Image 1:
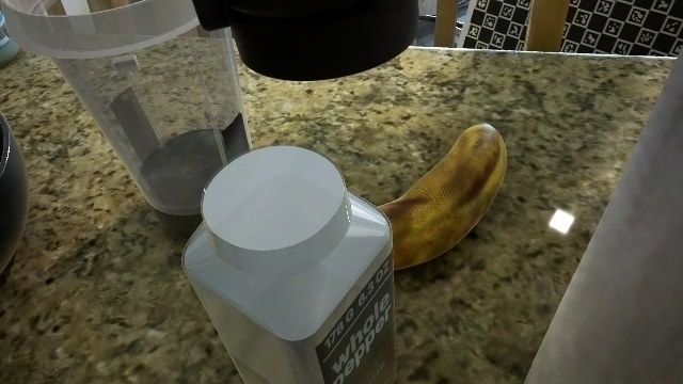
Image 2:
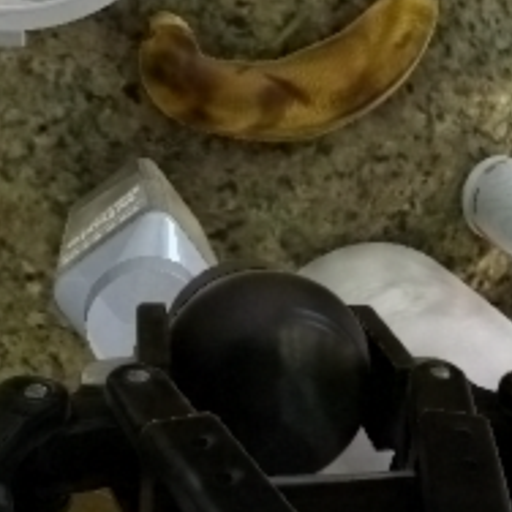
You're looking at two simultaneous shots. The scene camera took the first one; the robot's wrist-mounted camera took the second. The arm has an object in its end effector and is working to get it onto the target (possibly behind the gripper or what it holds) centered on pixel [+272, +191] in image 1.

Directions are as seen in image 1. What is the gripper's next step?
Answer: Tilt the object's rear end 2° right and 6° closer to the camera, pivoting on its leading end. Move the object 22.8 mm left and 15.8 mm closer to the camera. Then push it straight on.
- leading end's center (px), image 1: [328, 36]
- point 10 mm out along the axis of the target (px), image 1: [265, 166]
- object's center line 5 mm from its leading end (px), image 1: [325, 17]
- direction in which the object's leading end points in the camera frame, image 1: [0.14, 0.74, 0.65]
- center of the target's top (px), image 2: [148, 329]
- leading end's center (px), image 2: [245, 341]
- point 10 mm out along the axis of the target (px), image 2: [150, 342]
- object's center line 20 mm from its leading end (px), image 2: [259, 368]
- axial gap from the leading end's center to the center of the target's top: 36.9 mm
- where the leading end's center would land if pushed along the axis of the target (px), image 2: [224, 293]
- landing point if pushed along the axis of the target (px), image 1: [340, 142]
